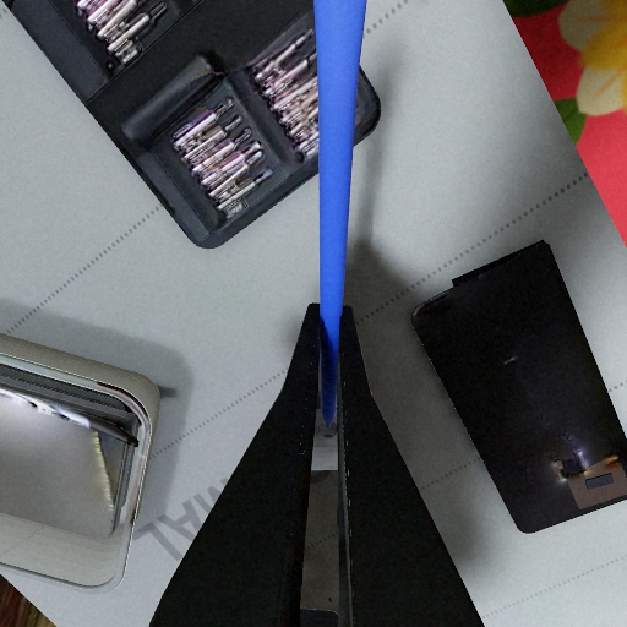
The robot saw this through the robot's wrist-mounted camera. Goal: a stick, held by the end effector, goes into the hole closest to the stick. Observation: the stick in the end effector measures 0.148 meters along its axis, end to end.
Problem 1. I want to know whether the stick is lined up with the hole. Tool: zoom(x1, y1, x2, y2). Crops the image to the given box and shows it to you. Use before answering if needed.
zoom(270, 360, 400, 490)
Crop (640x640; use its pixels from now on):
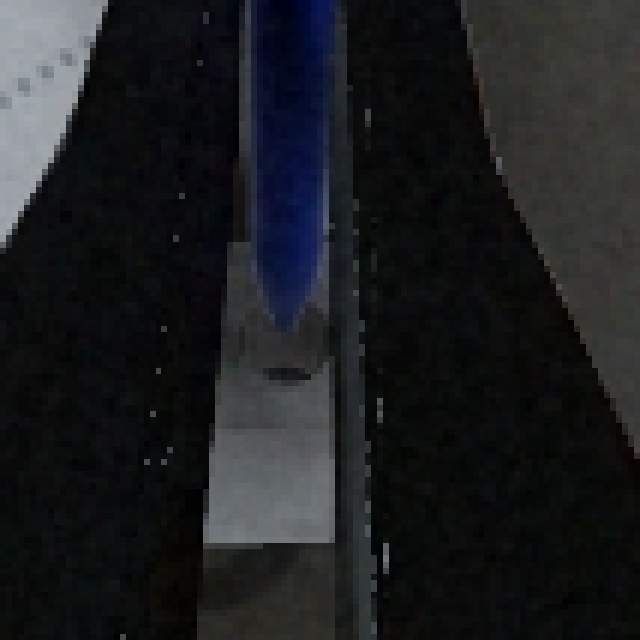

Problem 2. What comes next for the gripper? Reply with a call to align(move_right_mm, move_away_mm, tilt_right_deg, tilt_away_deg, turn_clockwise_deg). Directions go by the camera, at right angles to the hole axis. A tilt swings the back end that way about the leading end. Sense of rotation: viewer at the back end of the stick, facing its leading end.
align(0.1, -0.2, 0, 0, 0)
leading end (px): (285, 324)
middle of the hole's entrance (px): (285, 339)
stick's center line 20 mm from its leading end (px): (288, 220)
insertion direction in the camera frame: [0.01, 0.66, 0.75]
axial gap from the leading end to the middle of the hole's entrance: 2.6 mm
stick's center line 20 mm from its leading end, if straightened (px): (289, 219)
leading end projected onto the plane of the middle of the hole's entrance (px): (284, 336)
